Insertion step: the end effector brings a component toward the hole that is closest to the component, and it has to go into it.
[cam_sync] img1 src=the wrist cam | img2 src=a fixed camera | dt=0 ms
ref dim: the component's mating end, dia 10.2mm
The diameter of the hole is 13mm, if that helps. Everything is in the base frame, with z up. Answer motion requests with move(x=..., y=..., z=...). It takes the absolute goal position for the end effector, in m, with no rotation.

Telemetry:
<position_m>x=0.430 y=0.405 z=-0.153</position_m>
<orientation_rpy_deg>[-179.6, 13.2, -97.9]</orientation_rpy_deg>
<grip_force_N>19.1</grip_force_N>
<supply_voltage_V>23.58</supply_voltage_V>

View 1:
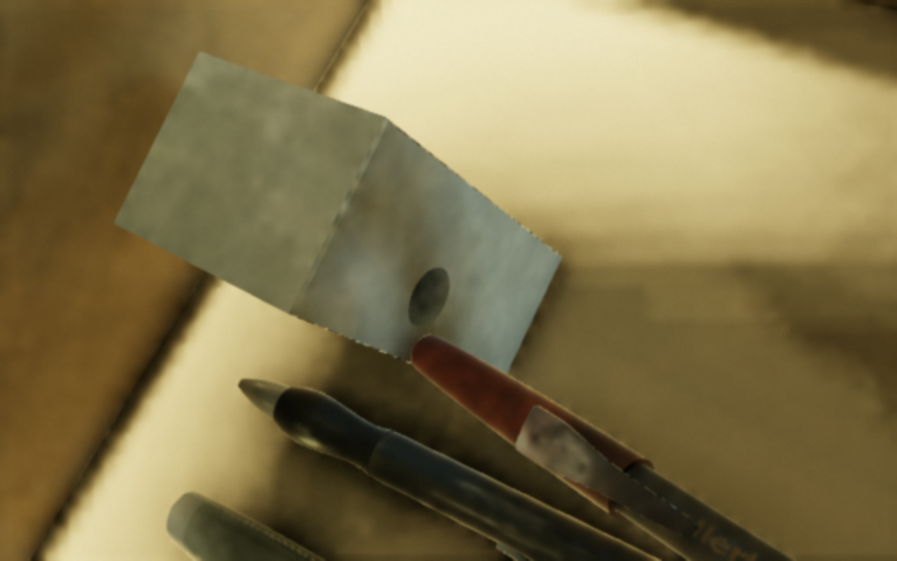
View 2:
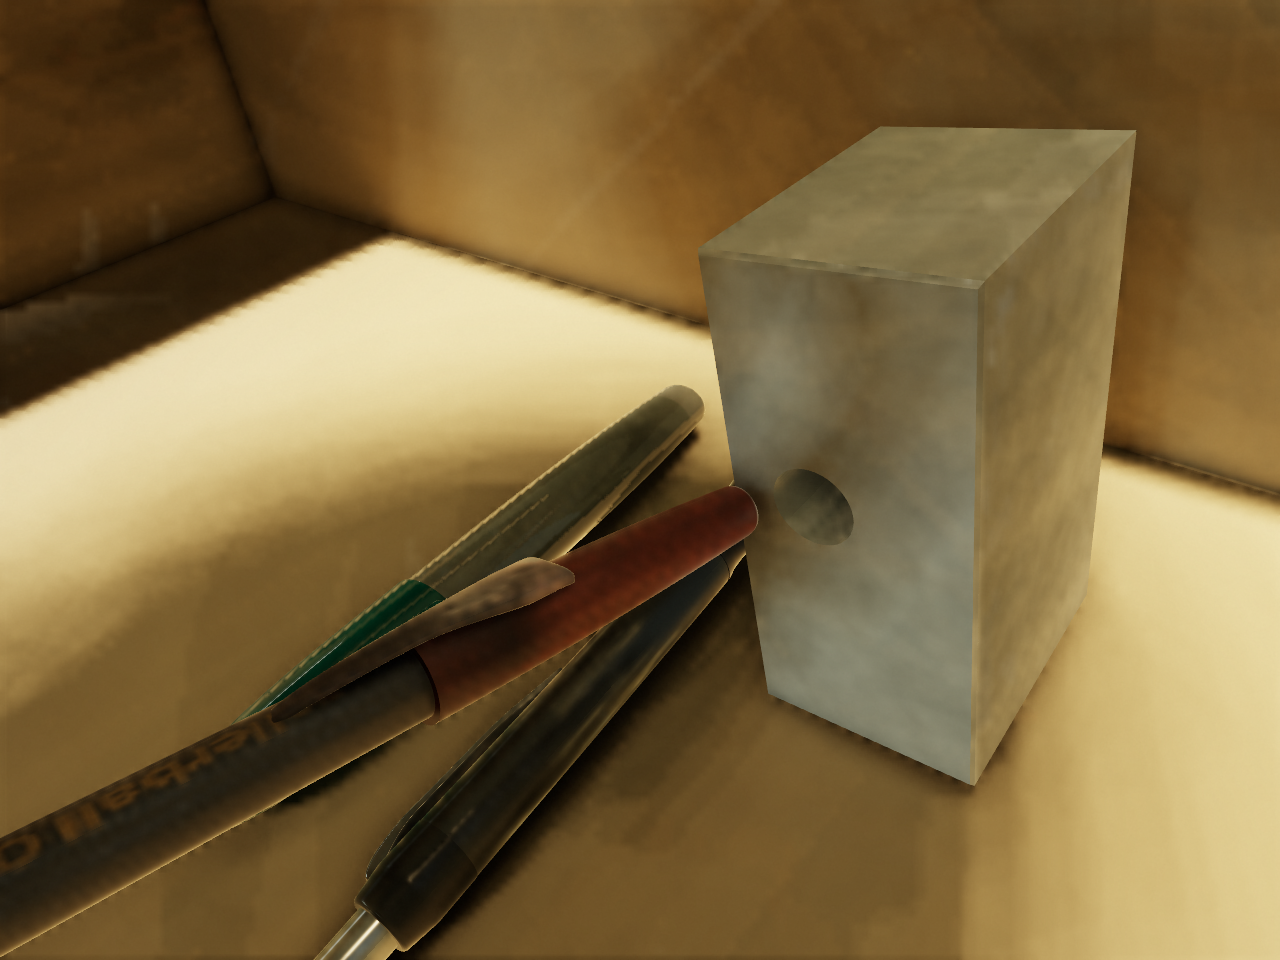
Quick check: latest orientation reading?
[-179.6, 13.2, -97.9]

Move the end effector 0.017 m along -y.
move(x=0.430, y=0.388, z=-0.153)
